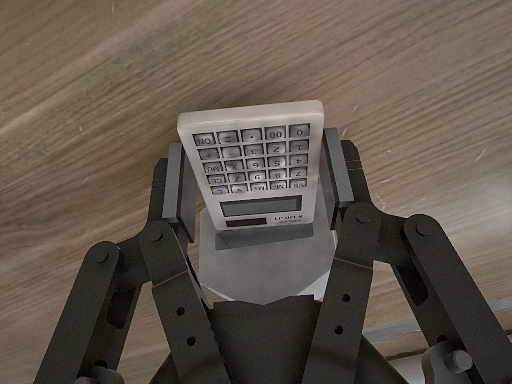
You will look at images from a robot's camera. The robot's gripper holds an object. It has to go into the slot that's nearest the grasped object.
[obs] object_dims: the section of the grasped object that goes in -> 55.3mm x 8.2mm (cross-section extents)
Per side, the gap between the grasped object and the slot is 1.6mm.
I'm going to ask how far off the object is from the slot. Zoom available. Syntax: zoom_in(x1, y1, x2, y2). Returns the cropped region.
zoom_in(100, 80, 350, 330)
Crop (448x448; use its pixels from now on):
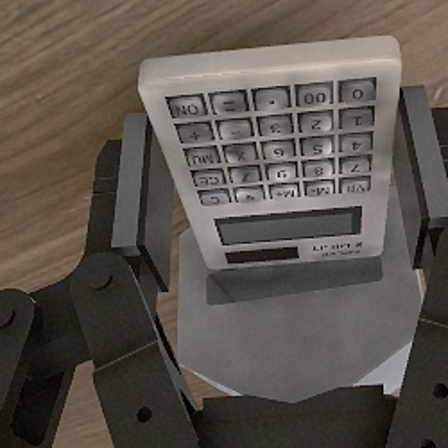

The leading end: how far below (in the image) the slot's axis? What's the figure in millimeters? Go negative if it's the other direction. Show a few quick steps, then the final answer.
Leading end at (293, 253), slot at (291, 277)
Gap along the axis ≈ 7.8 mm
Pushed straight in, it lands at (299, 262)
Its miss has a component of 13.8 px up in the image
Scale that way ≈ 2.85 px/mm
Offset = 13.8 / 2.85 = 4.8 mm
=> -4.8

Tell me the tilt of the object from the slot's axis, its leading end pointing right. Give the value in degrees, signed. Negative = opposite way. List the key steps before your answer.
Leading end at (293, 253)
50 mm back along its center line: (280, 161)
If it were straight, that would be at (246, 175)
The difference has a component of 34.1 px right
At about 3.85 px/mm, that's 34.1 / 3.85 = 8.9 mm
Its tail end leans asin(8.9 / 50) = 10° that way, so its leading end points left
=> -10

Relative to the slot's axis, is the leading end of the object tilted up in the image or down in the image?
down
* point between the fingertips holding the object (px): (277, 133)
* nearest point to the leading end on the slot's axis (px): (285, 268)
